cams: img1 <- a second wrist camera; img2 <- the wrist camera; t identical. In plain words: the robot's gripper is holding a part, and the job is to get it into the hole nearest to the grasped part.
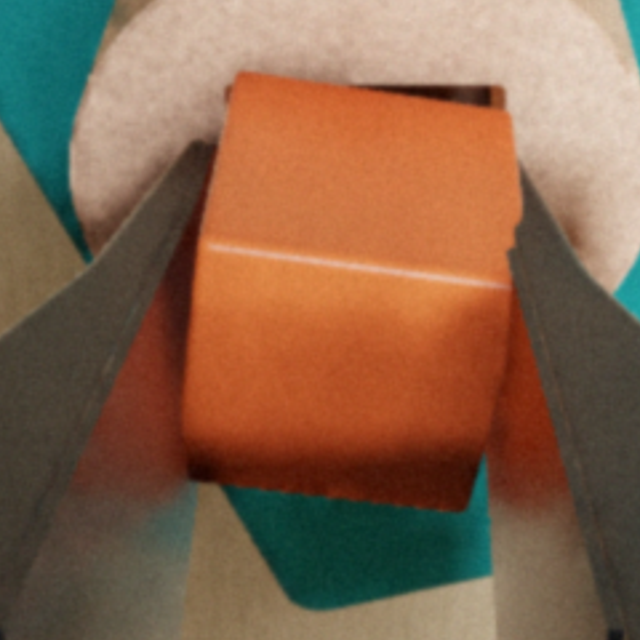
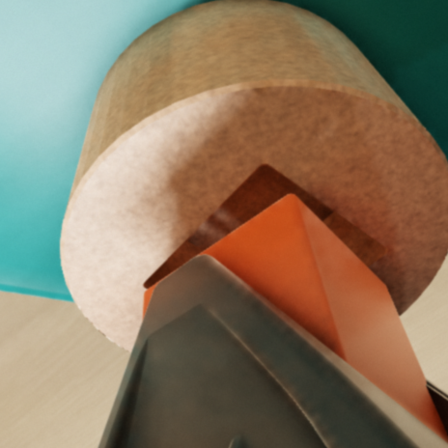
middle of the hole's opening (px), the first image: (366, 198)
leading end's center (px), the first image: (354, 200)
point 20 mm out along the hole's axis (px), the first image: (363, 321)
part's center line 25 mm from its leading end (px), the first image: (344, 356)
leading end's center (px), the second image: (269, 286)
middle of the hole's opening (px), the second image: (267, 267)
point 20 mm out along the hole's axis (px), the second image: (290, 371)
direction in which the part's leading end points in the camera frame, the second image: [-0.12, -0.67, 0.73]
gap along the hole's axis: 2.5 mm
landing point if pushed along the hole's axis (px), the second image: (266, 276)
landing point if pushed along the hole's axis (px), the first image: (355, 187)

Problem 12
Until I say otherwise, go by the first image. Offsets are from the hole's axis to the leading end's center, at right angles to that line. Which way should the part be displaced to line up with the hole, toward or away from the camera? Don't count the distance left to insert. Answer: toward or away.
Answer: away

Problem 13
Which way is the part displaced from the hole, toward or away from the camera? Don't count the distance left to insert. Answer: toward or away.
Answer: toward

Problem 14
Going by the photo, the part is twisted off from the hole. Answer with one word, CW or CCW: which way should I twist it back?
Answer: CCW

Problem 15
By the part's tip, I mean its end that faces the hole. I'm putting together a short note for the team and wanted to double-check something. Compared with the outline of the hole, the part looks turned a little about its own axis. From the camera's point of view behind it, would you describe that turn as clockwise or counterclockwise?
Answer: Clockwise

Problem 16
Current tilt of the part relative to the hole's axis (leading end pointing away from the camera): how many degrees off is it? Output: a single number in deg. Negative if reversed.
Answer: 2
